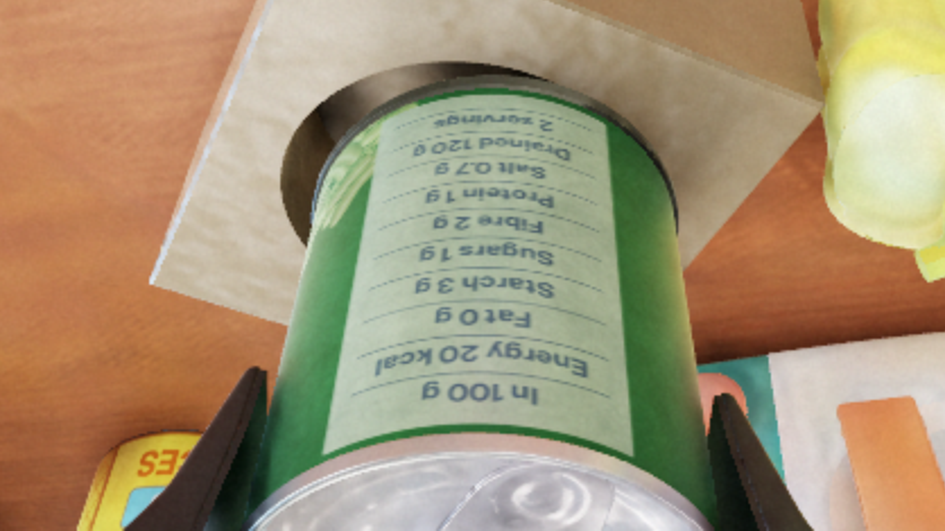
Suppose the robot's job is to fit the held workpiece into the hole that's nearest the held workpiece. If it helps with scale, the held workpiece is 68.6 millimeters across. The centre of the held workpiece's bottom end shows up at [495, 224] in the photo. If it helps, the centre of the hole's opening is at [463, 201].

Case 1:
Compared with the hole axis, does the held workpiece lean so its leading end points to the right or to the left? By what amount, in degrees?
Left, 1 degree

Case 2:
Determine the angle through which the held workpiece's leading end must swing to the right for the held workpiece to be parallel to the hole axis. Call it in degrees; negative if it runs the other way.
1

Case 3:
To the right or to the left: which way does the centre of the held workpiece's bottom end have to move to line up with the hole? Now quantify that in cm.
Left, 0.65 cm

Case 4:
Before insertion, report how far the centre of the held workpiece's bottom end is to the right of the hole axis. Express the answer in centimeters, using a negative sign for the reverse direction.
0.65

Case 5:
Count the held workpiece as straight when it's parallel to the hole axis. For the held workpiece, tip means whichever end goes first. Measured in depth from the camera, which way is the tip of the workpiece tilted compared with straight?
Away from the camera

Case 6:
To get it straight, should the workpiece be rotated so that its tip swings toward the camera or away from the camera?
Toward the camera
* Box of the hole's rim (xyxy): [280, 61, 646, 317]
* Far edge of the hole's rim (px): [455, 316]
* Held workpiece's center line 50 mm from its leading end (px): [487, 440]
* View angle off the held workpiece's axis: 41 degrees
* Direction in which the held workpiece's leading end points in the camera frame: [0.00, -0.54, 0.84]
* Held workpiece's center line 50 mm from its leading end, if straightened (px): [479, 461]
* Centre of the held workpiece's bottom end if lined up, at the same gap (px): [461, 222]
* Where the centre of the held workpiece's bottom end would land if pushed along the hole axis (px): [497, 203]
